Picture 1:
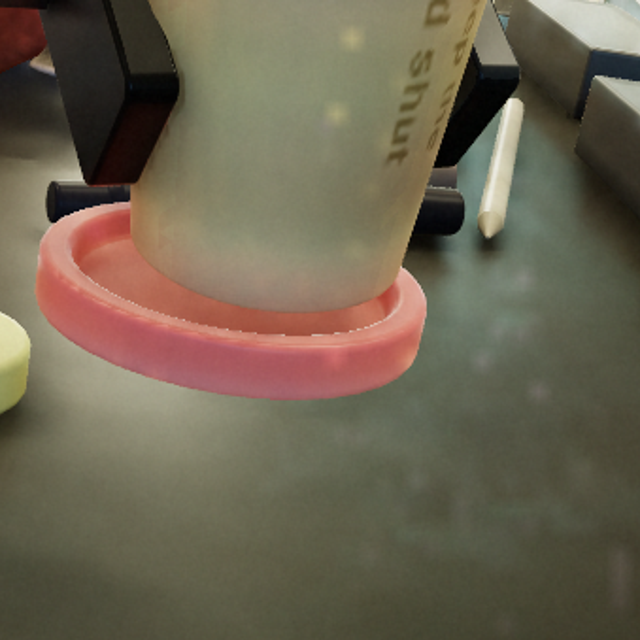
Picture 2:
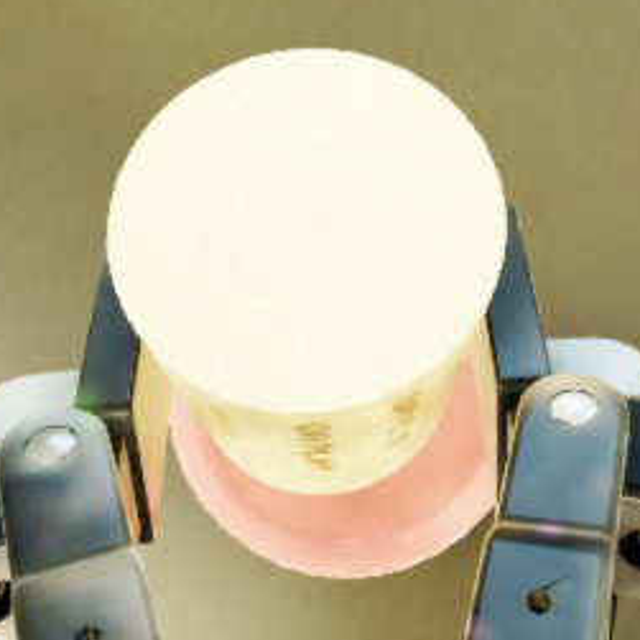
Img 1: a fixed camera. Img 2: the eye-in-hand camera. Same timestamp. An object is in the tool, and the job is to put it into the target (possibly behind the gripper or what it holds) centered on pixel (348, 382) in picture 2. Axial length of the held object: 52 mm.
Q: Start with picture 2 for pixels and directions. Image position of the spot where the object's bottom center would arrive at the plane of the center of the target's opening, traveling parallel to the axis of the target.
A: [326, 371]
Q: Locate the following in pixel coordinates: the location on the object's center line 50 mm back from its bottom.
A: [309, 225]
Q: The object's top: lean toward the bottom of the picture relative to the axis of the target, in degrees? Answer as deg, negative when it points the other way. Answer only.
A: -7.1
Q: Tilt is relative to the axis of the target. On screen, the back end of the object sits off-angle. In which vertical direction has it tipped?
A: Up
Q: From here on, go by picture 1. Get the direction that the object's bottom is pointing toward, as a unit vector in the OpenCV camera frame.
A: [-0.13, 0.83, 0.54]
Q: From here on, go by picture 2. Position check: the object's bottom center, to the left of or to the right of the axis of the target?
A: Left
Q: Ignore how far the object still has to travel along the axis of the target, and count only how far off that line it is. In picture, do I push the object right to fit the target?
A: Yes
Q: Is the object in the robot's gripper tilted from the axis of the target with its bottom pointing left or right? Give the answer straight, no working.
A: Left
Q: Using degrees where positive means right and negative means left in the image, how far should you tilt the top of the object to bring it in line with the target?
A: -4.0°
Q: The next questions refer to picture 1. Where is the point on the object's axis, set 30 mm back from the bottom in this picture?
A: [299, 36]
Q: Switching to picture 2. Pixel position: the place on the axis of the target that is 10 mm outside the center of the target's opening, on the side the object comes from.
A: [341, 368]
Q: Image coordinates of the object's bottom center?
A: [324, 366]
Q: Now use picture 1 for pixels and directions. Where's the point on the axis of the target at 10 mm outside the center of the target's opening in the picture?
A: [246, 196]
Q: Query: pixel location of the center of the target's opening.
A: [235, 264]
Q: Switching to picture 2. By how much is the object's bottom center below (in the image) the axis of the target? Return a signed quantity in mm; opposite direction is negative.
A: -2
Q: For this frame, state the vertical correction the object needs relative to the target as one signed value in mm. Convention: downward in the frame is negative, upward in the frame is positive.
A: -2 mm
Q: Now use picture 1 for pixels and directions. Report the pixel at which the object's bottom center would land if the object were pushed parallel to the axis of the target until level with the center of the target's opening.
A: [260, 269]
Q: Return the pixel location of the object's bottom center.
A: [265, 245]
